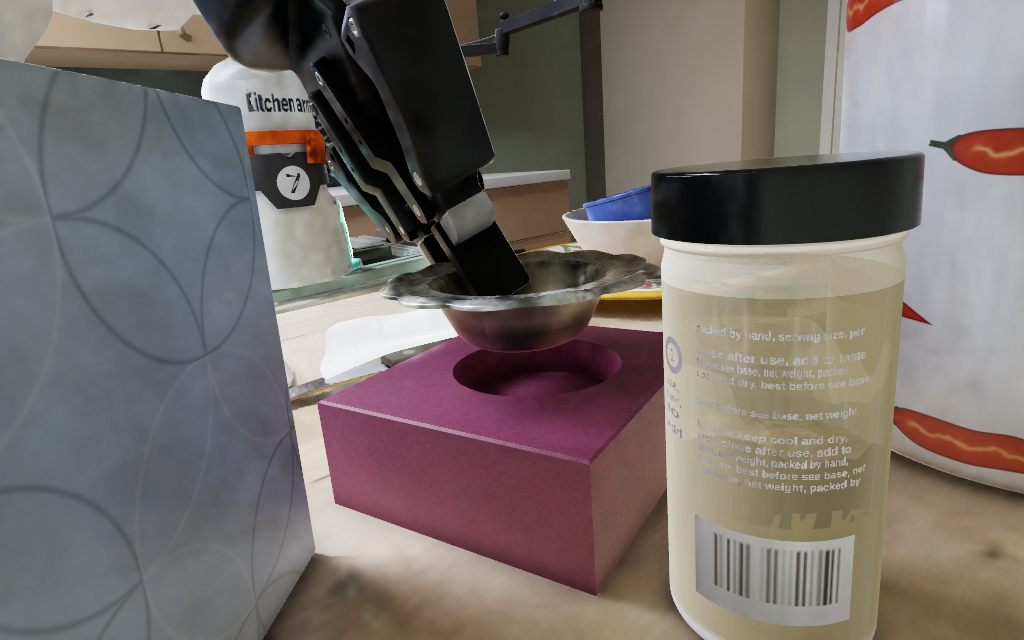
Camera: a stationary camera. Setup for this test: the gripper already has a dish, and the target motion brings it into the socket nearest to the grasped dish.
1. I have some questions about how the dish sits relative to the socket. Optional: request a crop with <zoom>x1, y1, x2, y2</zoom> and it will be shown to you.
<zoom>350, 180, 650, 480</zoom>
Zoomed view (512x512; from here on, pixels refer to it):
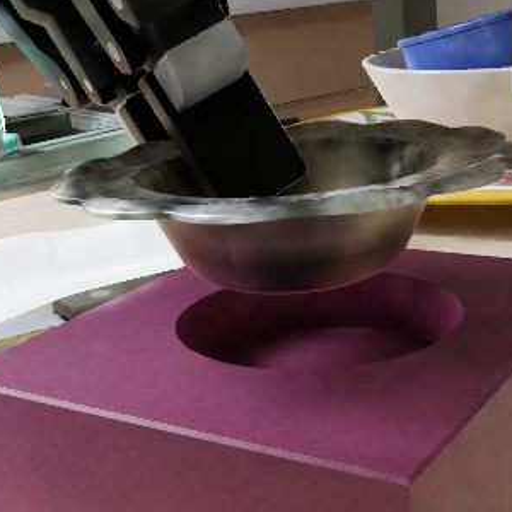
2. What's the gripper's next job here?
Shift the dish 3.8 mm right and 4.0 mm to the far side. Then guide it straight in.
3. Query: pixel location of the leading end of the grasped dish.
[296, 269]
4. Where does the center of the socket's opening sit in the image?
[317, 313]
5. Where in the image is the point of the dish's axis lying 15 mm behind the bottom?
[290, 198]
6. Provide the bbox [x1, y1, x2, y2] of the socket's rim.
[175, 270, 462, 369]
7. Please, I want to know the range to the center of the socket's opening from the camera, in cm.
21.7 cm
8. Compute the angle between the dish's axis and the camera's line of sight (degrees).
74
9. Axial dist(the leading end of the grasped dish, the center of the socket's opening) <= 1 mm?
No
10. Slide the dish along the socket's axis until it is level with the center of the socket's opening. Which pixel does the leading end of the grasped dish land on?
[300, 321]
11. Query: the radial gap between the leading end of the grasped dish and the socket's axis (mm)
5.5
